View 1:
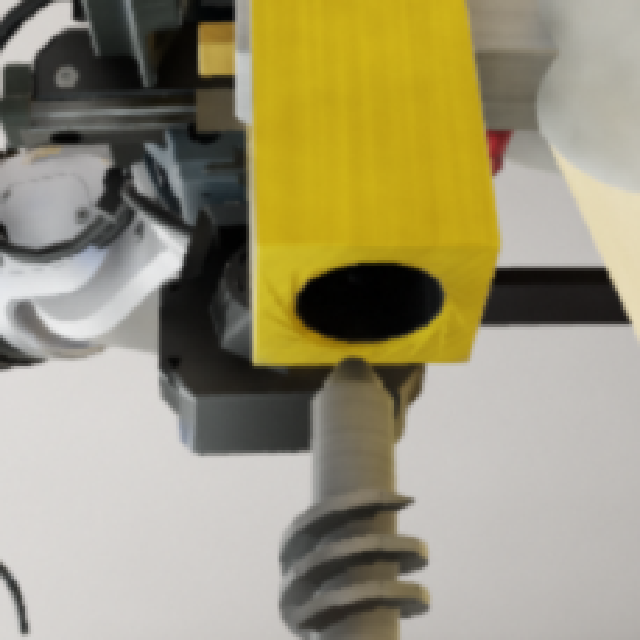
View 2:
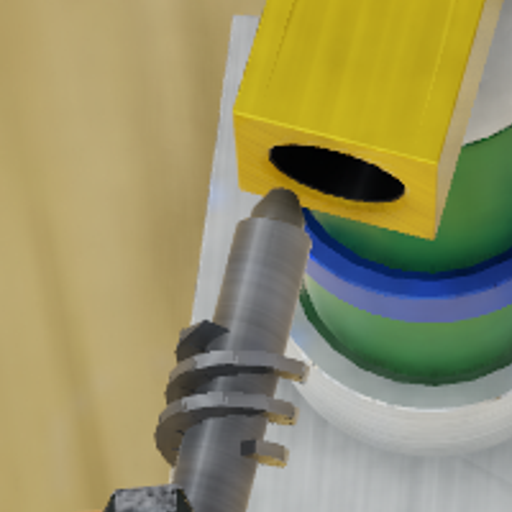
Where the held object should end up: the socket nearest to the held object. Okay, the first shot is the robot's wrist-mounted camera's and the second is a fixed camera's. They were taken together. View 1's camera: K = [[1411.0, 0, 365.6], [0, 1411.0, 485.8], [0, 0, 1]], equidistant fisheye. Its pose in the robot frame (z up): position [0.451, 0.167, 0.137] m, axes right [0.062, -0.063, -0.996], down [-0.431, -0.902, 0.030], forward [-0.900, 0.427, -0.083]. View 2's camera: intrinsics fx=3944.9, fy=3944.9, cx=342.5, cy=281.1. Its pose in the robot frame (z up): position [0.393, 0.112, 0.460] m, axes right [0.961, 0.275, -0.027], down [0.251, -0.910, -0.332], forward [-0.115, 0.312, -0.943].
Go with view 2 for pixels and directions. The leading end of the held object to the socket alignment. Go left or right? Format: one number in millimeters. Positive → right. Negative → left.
4.0
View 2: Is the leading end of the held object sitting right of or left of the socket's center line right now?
left
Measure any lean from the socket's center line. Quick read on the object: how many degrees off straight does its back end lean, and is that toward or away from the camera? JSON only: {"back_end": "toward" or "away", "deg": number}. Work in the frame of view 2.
{"back_end": "toward", "deg": 4}
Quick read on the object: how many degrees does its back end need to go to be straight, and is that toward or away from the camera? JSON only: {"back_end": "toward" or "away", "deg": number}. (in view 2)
{"back_end": "away", "deg": 4}
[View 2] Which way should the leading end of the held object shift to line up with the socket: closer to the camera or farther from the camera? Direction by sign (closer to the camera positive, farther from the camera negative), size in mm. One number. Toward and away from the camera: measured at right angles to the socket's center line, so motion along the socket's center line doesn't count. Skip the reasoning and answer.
-0.9
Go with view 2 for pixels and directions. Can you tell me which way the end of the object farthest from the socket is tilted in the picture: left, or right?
Right
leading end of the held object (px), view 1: (352, 362)
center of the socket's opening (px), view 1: (369, 308)
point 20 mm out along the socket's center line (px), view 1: (388, 520)
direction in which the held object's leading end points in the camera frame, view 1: [-0.01, -0.87, 0.49]
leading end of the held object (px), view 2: (284, 192)
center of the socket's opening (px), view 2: (335, 177)
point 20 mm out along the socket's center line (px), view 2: (273, 380)
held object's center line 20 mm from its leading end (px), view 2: (234, 394)
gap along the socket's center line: 3.1 mm
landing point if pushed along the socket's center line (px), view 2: (294, 161)
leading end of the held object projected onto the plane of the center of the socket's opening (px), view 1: (350, 332)
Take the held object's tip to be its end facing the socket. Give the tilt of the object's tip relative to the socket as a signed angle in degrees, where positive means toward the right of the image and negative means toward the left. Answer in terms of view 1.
+4°
